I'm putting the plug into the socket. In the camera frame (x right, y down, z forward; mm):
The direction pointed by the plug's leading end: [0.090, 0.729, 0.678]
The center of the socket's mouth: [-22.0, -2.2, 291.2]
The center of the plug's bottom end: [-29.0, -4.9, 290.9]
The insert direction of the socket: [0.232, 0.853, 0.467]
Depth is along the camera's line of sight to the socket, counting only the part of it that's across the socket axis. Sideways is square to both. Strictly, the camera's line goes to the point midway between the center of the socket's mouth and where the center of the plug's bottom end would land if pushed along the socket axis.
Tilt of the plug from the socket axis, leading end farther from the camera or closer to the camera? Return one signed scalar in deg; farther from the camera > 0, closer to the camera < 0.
16

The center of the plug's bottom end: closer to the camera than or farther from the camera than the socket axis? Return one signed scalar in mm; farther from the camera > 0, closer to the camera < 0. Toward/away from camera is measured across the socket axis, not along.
2.4

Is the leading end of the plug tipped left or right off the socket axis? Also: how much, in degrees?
5° left

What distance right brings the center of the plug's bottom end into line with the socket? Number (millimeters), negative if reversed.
5.8
